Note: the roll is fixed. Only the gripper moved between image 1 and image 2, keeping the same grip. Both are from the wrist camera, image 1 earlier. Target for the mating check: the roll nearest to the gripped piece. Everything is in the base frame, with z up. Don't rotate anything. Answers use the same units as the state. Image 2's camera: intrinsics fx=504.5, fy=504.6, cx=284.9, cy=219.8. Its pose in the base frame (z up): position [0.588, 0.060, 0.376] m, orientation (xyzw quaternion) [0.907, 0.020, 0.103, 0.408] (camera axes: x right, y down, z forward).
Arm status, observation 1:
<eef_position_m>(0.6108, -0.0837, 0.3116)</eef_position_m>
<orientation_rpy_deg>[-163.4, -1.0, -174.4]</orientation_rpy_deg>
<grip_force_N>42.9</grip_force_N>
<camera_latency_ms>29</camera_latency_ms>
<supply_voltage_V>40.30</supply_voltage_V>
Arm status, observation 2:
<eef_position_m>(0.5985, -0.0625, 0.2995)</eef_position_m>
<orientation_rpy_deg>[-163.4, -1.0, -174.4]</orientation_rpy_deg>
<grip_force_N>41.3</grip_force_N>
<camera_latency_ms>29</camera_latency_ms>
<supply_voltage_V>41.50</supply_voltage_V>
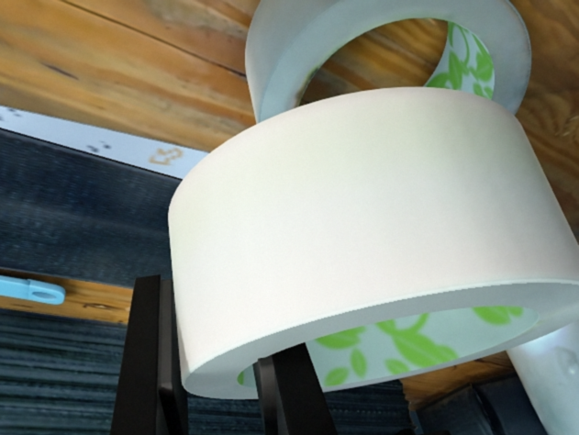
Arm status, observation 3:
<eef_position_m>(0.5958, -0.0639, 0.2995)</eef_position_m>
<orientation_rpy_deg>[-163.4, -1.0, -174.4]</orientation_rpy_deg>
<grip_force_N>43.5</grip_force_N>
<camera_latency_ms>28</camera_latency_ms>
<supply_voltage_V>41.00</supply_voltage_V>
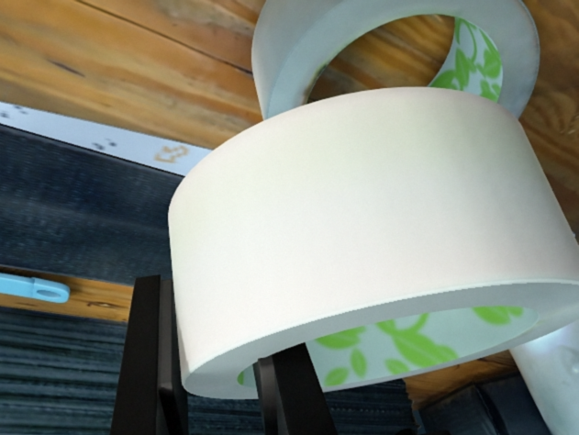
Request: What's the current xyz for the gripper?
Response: (0.5958, -0.0639, 0.2995)
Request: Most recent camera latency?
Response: 28 ms
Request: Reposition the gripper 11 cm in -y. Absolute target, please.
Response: (0.5958, -0.1739, 0.2995)
